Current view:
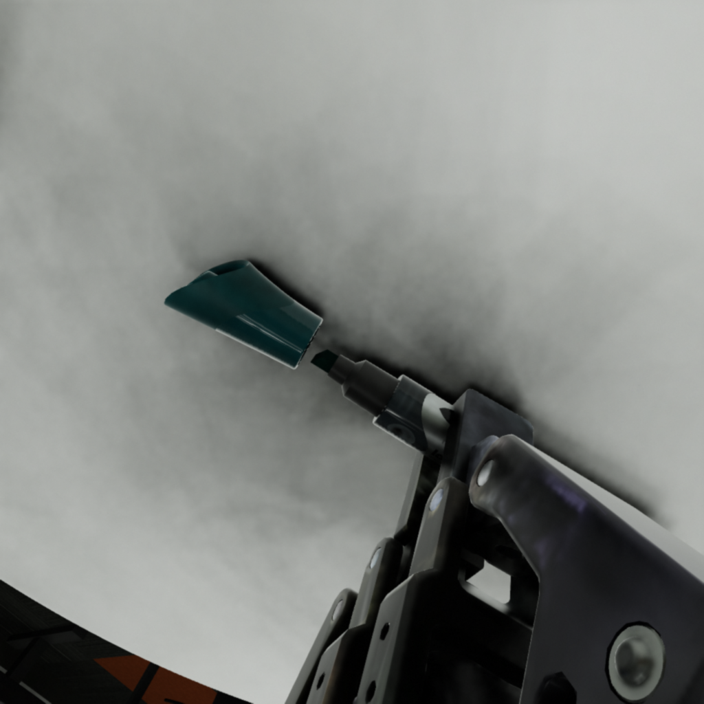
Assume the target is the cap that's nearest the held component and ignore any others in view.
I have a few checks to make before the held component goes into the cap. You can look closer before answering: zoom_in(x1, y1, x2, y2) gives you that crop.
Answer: zoom_in(270, 290, 420, 440)
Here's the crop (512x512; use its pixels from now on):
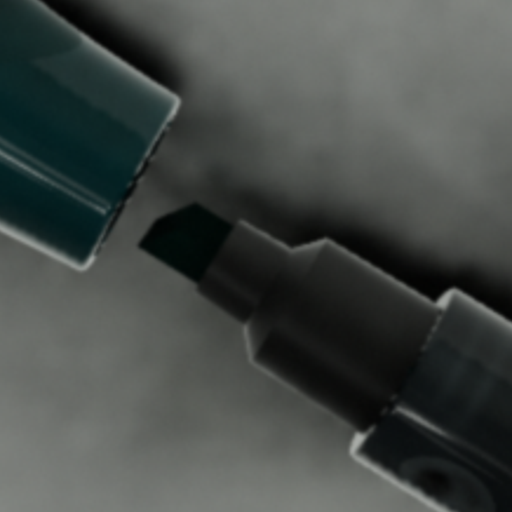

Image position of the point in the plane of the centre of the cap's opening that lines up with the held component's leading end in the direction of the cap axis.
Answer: (122, 206)

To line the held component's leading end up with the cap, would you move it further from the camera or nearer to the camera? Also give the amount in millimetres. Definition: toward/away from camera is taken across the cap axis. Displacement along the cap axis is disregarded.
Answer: Hard to tell from this view: somewhere between 23.0 mm nearer and 1.0 mm further. I'd look again from closer, or from another side.

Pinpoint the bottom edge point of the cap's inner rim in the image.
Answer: (92, 258)

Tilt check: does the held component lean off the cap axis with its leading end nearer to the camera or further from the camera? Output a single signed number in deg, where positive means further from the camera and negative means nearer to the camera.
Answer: 3

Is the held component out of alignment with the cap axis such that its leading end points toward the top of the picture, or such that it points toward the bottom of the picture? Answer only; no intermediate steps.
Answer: Up

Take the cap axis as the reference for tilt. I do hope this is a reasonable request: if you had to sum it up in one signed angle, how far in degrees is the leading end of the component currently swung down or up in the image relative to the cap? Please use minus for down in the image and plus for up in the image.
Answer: +3°

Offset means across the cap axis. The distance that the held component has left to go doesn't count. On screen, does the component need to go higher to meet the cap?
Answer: Yes

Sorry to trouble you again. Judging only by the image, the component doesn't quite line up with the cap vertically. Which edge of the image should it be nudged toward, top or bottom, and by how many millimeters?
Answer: Top, 1.9 mm

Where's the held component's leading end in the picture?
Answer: (151, 222)

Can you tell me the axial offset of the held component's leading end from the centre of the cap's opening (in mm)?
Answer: 2.8 mm

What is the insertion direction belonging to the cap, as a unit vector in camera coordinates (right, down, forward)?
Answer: [-0.87, -0.49, -0.05]

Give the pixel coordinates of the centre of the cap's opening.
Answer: (133, 185)

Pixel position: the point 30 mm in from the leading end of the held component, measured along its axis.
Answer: (456, 411)
